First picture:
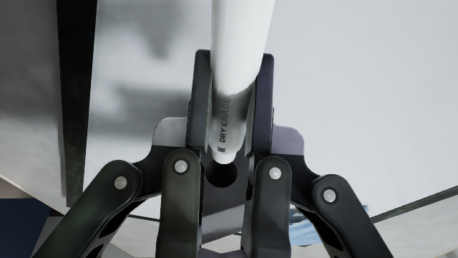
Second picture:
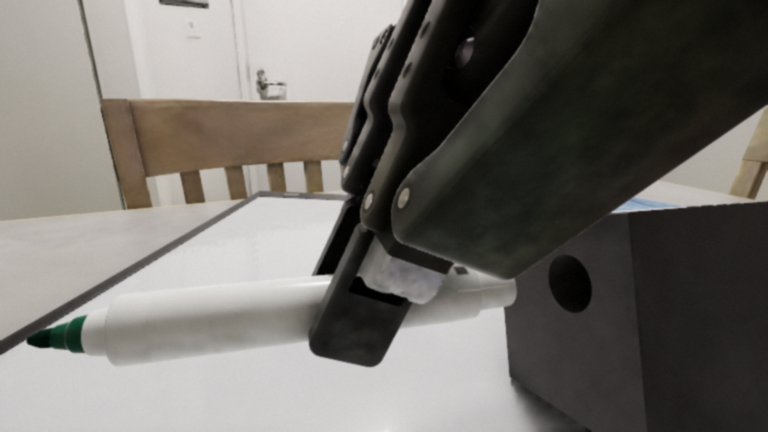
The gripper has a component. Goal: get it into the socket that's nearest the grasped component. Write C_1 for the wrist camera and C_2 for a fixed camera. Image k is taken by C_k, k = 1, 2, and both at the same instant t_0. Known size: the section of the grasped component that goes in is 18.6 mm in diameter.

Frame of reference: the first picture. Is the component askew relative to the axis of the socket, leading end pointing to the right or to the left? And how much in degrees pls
Left, 1°

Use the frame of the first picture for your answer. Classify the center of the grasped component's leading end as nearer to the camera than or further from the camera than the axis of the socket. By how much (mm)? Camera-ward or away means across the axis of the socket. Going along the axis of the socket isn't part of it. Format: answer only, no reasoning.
Nearer, 1.9 mm

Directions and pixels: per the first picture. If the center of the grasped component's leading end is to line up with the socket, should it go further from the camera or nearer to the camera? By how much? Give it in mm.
Further, 1.9 mm
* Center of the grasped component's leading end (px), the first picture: (223, 154)
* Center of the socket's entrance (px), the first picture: (221, 172)
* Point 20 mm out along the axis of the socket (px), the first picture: (222, 156)
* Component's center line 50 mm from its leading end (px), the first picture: (231, 91)
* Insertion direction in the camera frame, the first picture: [-0.06, 0.60, 0.80]
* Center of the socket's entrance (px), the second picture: (568, 283)
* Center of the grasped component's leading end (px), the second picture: (506, 285)
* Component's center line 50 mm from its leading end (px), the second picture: (361, 302)
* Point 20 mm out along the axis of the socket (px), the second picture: (519, 289)
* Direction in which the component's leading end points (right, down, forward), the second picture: [0.97, -0.05, 0.24]
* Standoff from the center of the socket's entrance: 25.1 mm
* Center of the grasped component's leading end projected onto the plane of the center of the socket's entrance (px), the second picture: (568, 277)
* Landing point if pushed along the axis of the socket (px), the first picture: (221, 175)
